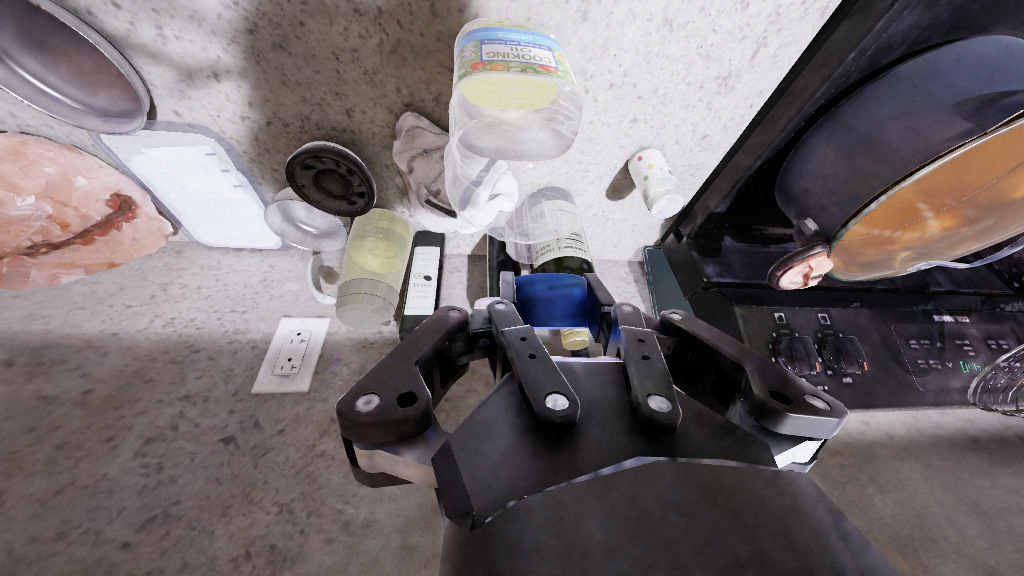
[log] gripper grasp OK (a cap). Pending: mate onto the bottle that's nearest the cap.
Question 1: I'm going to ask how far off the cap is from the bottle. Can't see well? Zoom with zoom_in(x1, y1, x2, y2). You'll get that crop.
zoom_in(450, 200, 610, 360)
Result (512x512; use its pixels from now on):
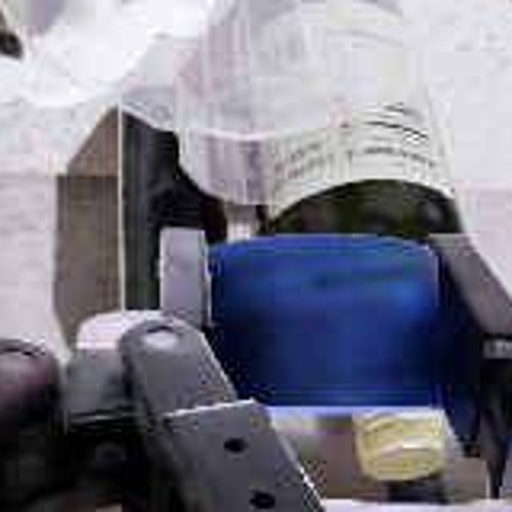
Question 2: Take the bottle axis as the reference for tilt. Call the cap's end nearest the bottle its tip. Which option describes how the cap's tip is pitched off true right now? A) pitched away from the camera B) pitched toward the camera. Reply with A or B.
B
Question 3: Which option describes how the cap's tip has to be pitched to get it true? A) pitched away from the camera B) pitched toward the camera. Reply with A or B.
A
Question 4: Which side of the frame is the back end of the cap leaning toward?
Left
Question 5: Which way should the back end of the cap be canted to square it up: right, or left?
It should be canted right.
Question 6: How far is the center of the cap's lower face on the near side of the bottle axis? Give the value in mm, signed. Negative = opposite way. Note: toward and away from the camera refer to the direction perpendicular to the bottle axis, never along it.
0.7
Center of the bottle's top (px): (273, 145)
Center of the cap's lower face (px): (312, 257)
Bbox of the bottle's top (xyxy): [179, 76, 367, 205]
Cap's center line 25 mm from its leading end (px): (314, 403)
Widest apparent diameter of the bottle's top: 191 px
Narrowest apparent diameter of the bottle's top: 127 px
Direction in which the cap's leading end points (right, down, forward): [0.01, -0.99, 0.16]
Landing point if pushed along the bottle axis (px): (294, 139)
